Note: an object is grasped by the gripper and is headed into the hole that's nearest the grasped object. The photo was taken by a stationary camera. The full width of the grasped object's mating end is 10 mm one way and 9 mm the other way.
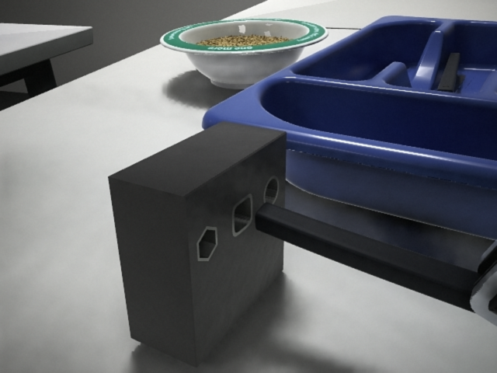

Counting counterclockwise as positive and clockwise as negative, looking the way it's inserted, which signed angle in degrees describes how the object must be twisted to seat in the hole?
-9.3°
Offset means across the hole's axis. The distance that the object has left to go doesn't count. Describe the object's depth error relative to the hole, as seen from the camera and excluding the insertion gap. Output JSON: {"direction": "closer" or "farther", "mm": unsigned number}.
{"direction": "farther", "mm": 6.8}
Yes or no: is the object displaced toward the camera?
No
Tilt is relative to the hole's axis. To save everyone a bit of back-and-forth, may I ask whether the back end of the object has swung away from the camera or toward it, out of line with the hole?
Away
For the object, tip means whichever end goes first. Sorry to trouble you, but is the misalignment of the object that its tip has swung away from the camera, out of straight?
No
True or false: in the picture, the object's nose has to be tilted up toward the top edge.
False
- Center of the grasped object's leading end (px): (260, 215)
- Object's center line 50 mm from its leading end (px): (392, 260)
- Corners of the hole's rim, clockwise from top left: (233, 208), (250, 195), (250, 221), (234, 235)
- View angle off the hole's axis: 63.0°
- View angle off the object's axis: 68.1°
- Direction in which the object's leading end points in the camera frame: [-0.87, -0.27, 0.41]
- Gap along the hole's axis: 3.7 mm
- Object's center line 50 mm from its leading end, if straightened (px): (393, 250)
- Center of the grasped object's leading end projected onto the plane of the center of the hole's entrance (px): (251, 213)
